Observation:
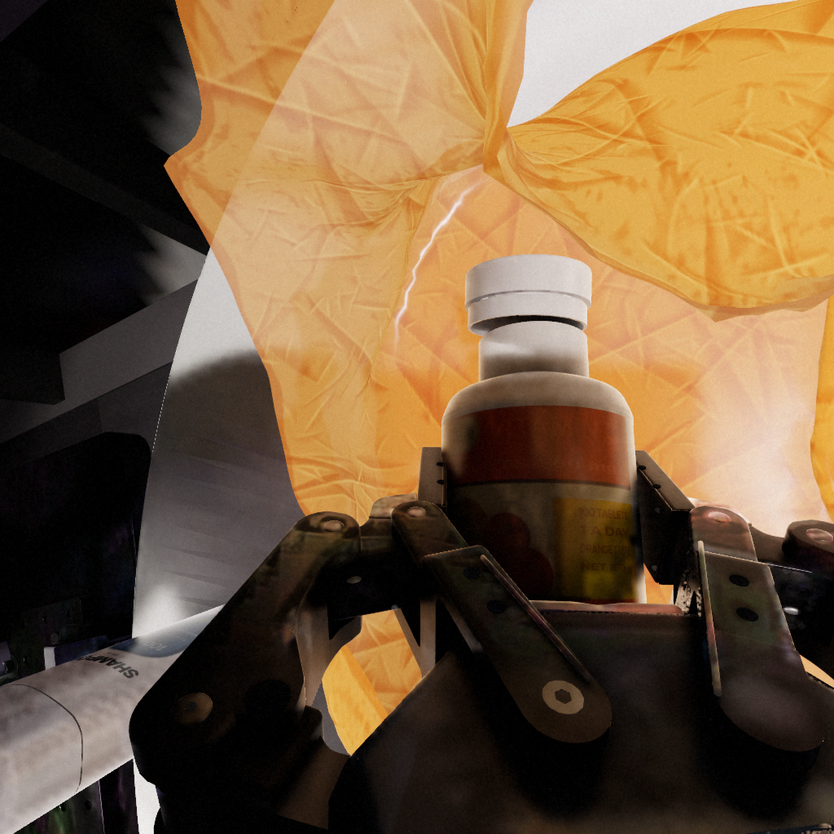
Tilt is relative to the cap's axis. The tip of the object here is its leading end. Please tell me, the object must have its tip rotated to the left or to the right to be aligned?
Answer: To the right.
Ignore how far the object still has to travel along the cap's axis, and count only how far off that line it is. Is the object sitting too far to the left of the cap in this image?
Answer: No
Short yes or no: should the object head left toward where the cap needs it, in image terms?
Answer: Yes
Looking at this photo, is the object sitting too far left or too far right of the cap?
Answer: It's sitting too far right.
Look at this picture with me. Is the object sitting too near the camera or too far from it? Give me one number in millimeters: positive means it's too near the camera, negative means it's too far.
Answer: +4.5 mm
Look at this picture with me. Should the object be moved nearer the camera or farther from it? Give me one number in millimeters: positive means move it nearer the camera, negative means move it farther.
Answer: -4.5 mm
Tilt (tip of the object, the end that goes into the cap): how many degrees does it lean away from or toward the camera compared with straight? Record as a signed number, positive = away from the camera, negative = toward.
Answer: 12°
